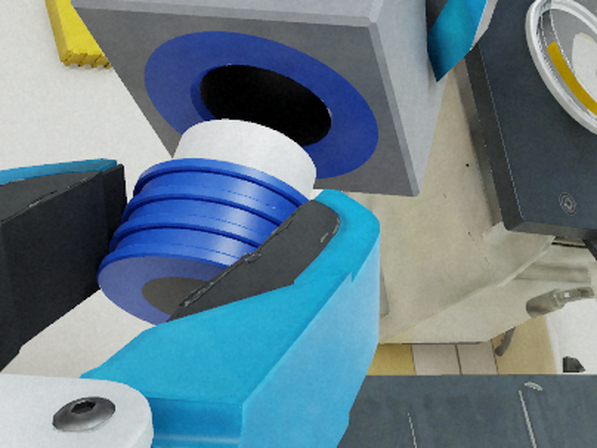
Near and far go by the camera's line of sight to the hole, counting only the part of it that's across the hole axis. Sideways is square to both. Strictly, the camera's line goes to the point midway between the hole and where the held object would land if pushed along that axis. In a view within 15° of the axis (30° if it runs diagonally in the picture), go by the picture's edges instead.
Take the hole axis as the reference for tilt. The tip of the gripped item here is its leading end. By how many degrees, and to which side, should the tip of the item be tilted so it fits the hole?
2° to the right

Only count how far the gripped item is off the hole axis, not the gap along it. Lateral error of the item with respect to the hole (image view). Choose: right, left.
Right

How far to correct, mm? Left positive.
0.9 mm
